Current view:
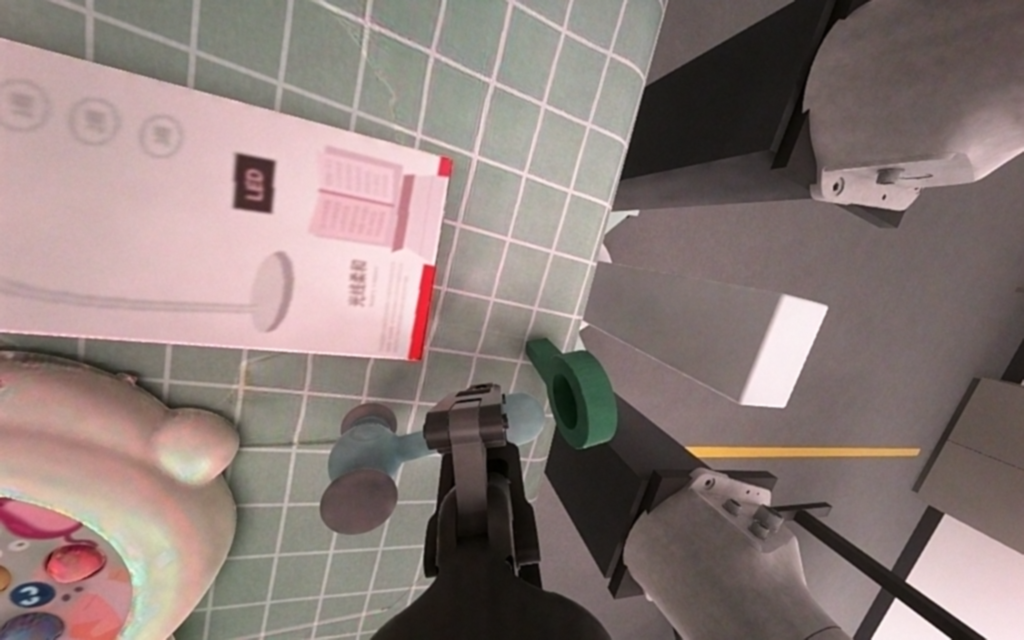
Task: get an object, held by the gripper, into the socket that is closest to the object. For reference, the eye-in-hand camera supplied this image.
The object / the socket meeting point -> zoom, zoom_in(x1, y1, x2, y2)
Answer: zoom_in(340, 260, 610, 530)
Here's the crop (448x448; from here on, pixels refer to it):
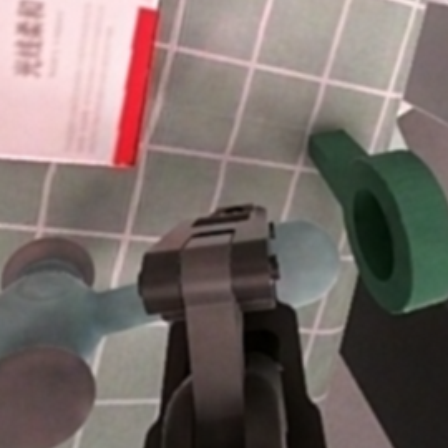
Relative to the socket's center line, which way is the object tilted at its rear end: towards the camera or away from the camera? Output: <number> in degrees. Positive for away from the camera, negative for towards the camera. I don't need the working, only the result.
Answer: -1
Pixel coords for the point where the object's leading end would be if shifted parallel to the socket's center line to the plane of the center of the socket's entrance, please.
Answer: (370, 243)
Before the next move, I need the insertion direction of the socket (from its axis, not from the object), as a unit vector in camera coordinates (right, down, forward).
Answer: [0.95, -0.16, 0.27]
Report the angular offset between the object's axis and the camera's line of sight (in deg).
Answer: 71
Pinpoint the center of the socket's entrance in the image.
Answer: (371, 233)
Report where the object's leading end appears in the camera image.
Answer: (337, 251)
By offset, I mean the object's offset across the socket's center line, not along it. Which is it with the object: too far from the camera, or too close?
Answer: Too far from the camera, 5 mm.
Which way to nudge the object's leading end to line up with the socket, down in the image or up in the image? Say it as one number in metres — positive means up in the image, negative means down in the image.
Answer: 0.003
